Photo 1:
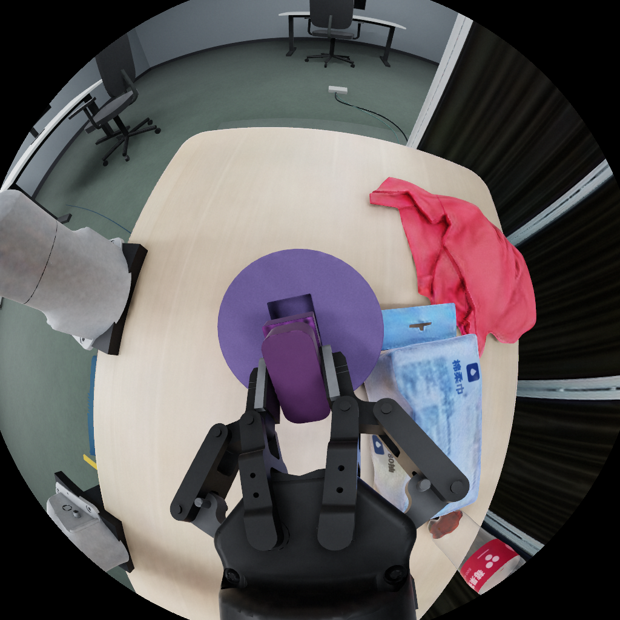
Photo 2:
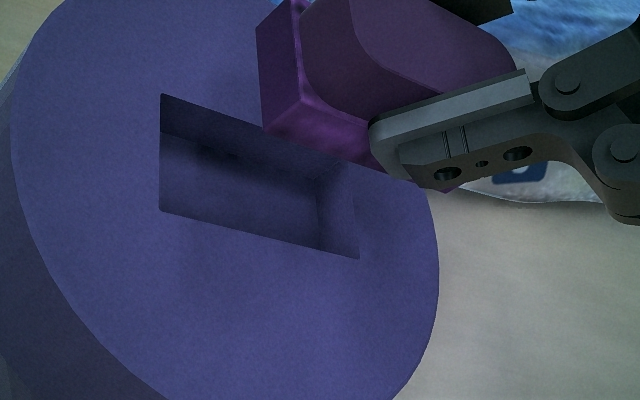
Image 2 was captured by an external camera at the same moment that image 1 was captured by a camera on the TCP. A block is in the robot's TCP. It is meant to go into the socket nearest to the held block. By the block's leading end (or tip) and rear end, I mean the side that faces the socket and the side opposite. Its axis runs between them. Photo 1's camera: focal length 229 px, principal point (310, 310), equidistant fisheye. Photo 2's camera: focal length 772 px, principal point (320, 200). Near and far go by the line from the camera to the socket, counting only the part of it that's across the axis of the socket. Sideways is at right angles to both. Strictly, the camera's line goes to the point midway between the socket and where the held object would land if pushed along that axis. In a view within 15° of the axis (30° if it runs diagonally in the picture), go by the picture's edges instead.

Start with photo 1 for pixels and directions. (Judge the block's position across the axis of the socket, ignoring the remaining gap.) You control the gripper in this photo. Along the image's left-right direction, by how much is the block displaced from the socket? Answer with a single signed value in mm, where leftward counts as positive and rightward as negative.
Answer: -5.8 mm
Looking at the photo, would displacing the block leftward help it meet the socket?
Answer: Yes
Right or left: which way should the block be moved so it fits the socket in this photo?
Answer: left
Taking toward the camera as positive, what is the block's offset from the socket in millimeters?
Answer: -2.7 mm
